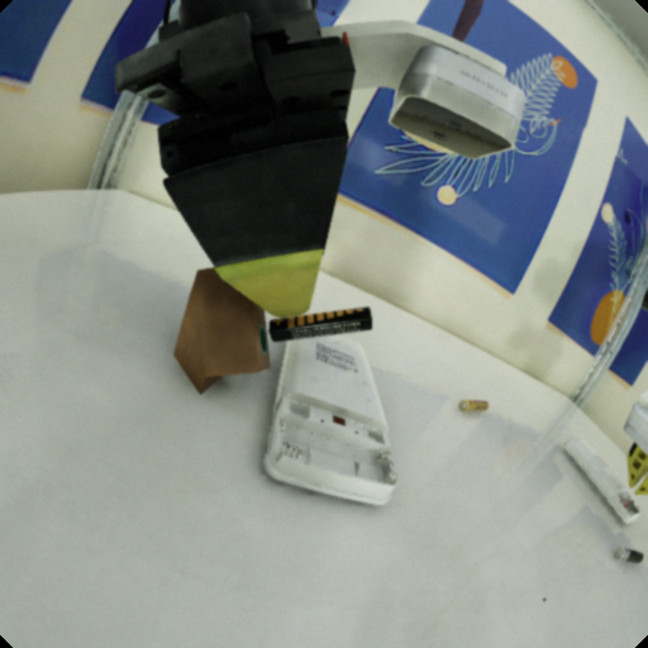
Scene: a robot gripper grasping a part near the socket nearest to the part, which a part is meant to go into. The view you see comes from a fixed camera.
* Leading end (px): x=269, y=331
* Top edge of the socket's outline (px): x=261, y=327
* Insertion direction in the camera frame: [-0.99, 0.12, 0.02]
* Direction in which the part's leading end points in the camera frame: [-0.99, 0.13, 0.09]
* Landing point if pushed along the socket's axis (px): x=261, y=332
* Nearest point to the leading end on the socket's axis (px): x=271, y=338
